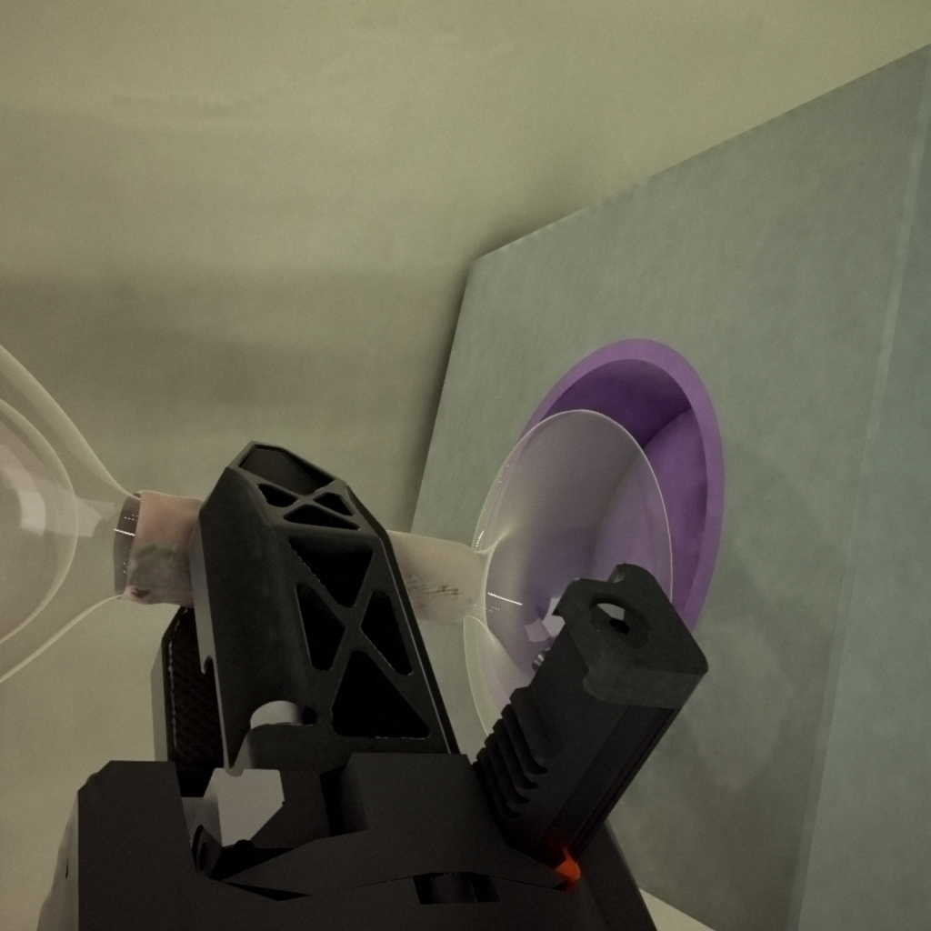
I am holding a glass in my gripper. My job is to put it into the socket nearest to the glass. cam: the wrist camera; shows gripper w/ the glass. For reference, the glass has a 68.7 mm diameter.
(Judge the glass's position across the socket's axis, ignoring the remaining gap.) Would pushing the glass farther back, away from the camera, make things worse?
No
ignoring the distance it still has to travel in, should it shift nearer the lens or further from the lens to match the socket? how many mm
further from the lens, 5 mm
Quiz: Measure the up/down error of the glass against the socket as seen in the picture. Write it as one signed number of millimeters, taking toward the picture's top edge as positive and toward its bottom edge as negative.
-11 mm
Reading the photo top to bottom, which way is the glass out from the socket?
Toward the bottom
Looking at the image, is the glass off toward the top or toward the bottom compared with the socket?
It's off toward the bottom of the image.
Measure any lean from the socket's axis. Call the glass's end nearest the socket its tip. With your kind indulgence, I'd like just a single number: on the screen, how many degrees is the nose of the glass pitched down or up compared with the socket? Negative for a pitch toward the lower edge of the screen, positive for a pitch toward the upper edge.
+6°
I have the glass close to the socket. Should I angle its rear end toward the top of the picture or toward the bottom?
Top
